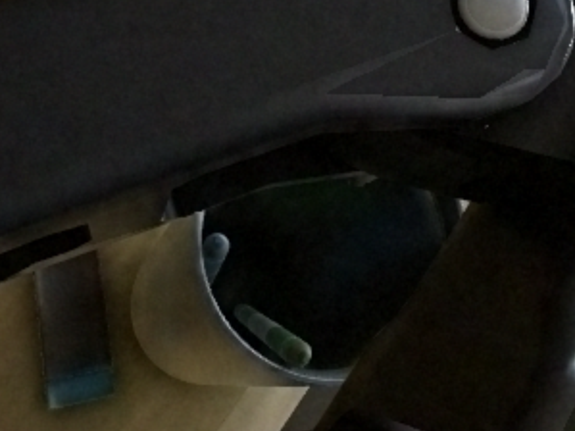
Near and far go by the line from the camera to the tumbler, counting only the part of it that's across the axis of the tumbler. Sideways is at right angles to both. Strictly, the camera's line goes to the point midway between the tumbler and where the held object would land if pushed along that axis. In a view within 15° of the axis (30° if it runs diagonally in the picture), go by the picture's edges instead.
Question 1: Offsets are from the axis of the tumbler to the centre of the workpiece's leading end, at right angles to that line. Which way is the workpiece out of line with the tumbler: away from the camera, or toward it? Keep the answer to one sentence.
It is out of line toward the camera.
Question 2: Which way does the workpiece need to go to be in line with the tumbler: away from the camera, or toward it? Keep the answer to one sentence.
It needs to go away from the camera.
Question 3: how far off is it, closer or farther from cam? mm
closer, 4.4 mm
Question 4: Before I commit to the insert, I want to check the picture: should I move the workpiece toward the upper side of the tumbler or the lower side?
Move it toward the lower side in the picture.
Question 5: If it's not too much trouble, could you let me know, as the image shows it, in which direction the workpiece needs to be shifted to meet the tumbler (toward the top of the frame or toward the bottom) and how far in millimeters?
Toward the bottom of the frame, 11.5 mm
